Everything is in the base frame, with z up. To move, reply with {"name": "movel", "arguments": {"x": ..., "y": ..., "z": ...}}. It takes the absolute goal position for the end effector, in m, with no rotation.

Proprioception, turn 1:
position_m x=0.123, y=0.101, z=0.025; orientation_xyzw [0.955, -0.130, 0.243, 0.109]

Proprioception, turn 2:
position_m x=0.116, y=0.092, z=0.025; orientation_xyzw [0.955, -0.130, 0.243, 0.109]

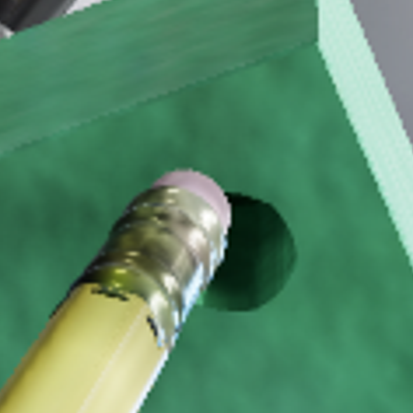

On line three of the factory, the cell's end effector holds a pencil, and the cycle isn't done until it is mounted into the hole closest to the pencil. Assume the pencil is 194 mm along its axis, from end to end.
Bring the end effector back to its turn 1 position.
{"name": "movel", "arguments": {"x": 0.123, "y": 0.101, "z": 0.025}}

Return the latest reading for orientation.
[0.955, -0.130, 0.243, 0.109]
